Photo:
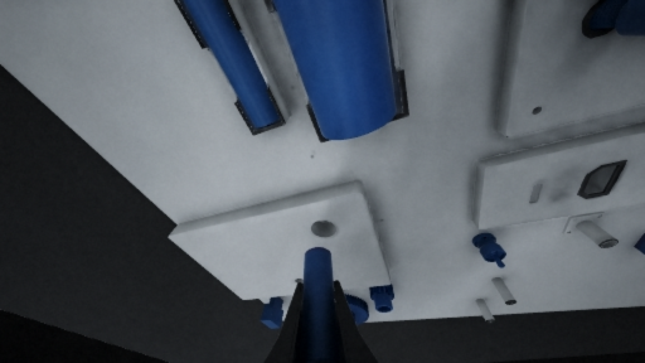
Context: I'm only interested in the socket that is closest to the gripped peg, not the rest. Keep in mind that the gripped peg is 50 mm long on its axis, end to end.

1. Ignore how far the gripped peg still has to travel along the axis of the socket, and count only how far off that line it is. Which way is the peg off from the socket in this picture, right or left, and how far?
Left, 2.0 mm
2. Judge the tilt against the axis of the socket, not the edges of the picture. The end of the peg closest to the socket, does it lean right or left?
It leans left.
